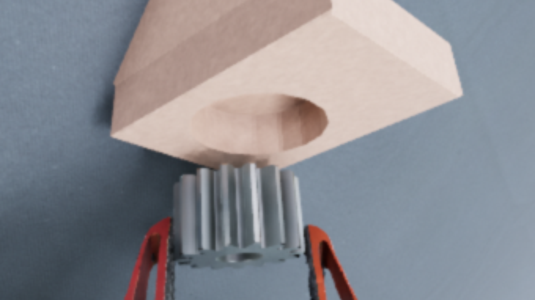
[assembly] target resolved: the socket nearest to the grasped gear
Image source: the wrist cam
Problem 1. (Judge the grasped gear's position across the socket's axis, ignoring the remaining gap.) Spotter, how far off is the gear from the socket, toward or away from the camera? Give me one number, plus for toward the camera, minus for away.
-29 mm

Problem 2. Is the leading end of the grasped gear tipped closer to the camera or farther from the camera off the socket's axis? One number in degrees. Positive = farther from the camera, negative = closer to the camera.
-3

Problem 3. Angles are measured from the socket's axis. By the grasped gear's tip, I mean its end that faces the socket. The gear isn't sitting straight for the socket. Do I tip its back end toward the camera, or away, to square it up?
Toward

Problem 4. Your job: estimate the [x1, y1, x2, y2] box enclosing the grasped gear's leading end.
[174, 162, 296, 199]

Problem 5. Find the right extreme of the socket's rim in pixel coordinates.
(328, 124)

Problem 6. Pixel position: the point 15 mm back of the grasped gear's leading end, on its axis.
(238, 226)

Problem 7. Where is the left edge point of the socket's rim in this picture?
(188, 129)

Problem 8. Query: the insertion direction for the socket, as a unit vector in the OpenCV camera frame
[-0.06, -0.85, 0.53]

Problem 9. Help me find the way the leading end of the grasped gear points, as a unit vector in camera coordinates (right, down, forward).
[-0.08, -0.88, 0.47]

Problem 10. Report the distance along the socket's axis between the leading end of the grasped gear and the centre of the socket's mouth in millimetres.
7 mm

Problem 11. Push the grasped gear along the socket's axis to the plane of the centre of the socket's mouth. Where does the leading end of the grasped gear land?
(235, 163)

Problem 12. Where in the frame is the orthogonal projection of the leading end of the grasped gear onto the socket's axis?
(259, 147)

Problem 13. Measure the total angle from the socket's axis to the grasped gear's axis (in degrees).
4
